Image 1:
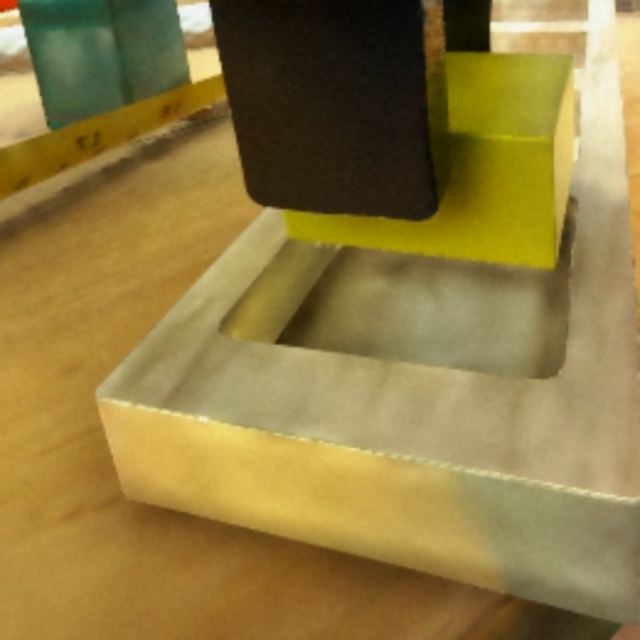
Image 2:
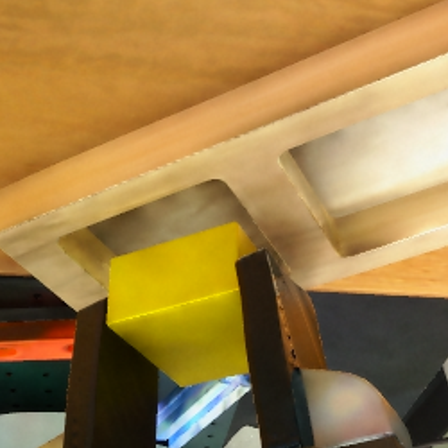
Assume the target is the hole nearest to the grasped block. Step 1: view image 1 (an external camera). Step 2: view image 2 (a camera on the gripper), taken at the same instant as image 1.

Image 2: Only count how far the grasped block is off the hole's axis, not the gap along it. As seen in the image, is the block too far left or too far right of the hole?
Too far right
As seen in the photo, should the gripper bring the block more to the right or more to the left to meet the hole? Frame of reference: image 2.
It should bring it more to the left.
